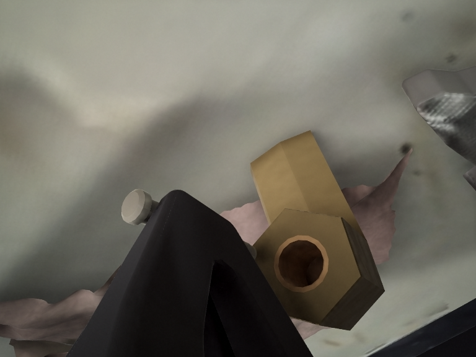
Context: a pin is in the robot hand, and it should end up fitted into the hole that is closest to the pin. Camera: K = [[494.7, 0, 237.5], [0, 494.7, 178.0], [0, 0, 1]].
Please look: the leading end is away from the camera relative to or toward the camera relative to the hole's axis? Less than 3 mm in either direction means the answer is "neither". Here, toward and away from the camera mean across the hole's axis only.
Away
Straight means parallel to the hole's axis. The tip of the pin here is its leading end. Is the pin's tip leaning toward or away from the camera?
It's leaning toward the camera.
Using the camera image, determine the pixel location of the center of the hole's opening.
(300, 263)
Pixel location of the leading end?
(249, 255)
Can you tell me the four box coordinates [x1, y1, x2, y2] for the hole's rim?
[278, 240, 323, 287]
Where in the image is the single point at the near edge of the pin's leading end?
(256, 258)
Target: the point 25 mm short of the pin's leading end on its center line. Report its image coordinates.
(151, 213)
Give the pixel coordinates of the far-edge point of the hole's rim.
(280, 254)
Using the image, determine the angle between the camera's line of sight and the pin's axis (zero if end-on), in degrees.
43°
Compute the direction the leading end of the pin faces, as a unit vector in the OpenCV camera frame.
[0.64, 0.37, 0.67]
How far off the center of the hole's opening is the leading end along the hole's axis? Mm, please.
2.9 mm
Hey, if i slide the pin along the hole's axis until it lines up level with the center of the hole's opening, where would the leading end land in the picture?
(255, 257)
